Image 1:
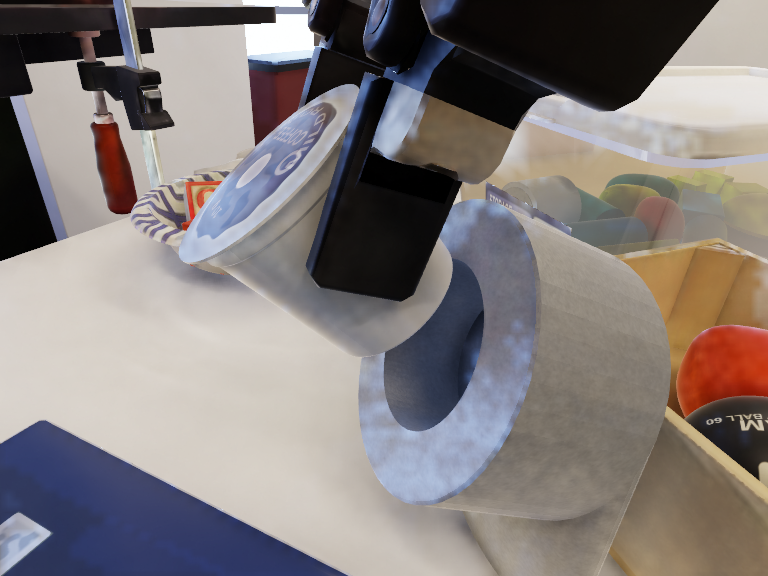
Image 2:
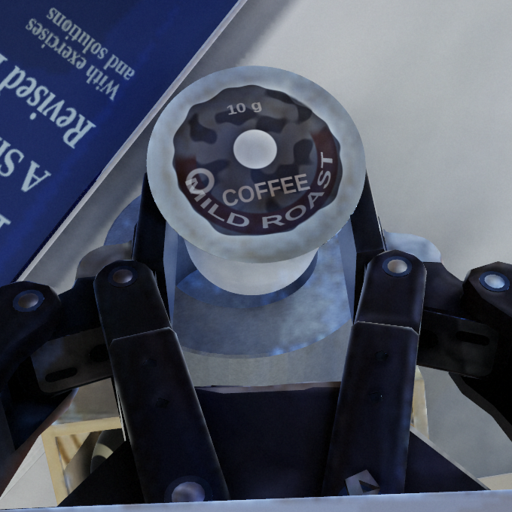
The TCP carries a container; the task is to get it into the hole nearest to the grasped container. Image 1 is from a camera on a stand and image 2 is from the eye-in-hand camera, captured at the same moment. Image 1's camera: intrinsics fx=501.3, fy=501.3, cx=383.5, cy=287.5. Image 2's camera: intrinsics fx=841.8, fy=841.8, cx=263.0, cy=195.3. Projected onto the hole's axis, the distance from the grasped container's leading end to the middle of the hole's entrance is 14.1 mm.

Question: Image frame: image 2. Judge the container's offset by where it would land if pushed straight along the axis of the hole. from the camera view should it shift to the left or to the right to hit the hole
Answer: to the left
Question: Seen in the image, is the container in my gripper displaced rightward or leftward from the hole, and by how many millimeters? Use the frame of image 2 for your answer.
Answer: Rightward, 3.5 mm
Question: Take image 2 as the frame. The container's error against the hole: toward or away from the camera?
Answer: Toward
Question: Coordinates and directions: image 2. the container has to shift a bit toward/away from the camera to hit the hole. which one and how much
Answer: away, 7.8 mm
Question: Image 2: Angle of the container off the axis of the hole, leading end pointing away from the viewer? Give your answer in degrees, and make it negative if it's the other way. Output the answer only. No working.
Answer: 25
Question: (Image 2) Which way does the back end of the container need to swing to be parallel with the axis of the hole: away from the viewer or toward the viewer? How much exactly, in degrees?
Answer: 25° away
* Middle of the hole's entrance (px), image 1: [427, 341]
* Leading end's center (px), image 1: [391, 297]
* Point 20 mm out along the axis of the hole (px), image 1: [361, 323]
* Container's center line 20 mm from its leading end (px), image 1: [342, 246]
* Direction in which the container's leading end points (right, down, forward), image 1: [0.59, 0.61, 0.53]
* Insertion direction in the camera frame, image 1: [0.87, 0.28, 0.42]
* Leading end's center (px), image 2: [251, 232]
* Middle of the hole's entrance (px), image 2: [239, 248]
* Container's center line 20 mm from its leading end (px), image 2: [253, 203]
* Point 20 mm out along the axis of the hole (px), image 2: [239, 197]
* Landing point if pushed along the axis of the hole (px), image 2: [251, 267]
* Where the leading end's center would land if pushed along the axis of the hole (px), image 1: [436, 311]
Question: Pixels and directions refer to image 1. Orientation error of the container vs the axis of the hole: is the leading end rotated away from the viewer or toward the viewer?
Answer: Away
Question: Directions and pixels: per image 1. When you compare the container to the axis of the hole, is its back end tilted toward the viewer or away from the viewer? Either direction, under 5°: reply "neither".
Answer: Toward
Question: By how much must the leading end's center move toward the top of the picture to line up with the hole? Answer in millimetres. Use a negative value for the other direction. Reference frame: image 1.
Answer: -8.5
